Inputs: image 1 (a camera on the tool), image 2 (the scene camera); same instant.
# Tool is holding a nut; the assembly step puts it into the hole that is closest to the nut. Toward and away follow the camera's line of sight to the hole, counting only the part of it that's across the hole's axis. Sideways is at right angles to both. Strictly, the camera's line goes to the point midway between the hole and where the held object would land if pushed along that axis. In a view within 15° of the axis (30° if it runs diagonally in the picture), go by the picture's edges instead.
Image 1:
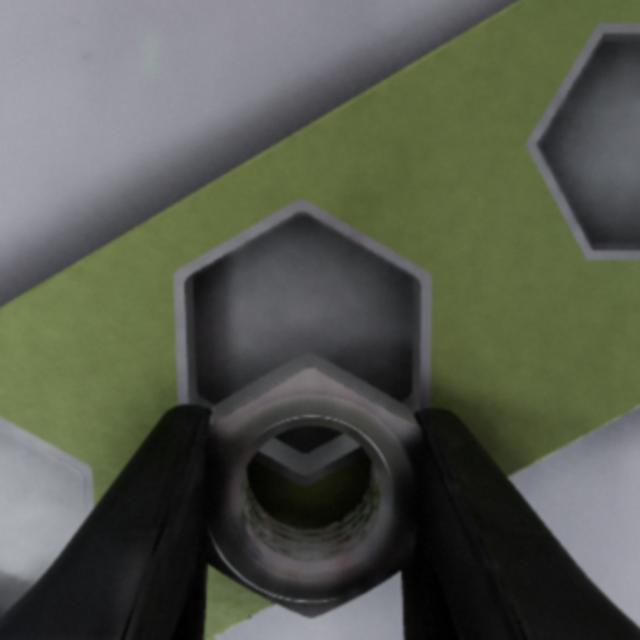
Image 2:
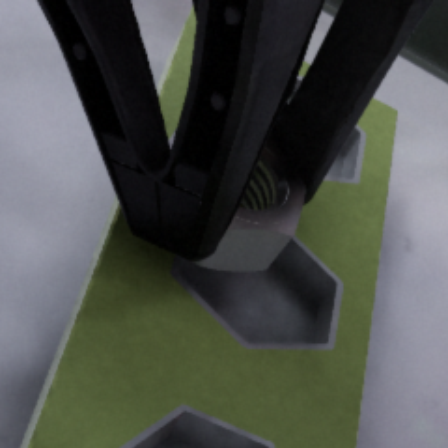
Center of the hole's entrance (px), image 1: [303, 346]
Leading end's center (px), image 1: [308, 463]
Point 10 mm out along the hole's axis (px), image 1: [303, 369]
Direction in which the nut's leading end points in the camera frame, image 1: [-0.01, -0.07, 1.00]
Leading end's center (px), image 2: [209, 216]
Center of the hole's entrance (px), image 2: [261, 278]
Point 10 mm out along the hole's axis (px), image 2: [287, 239]
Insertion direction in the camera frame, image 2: [-0.43, 0.54, 0.72]
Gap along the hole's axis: 0.24 cm
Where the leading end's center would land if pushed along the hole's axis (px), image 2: [204, 225]
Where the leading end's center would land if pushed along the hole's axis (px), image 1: [308, 456]
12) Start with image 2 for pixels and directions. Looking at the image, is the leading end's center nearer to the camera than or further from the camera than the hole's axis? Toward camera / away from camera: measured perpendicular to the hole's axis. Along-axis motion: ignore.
Further
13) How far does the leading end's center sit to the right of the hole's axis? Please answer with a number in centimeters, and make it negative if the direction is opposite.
-1.29
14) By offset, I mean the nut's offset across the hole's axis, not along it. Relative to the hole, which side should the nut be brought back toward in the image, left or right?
Right
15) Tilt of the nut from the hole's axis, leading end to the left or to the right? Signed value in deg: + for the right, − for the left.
-4
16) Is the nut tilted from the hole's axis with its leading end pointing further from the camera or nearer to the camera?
Further
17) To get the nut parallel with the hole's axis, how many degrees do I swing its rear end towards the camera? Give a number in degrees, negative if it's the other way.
-2
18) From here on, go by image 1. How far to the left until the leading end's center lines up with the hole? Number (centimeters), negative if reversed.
0.07
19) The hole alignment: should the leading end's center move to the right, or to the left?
Left
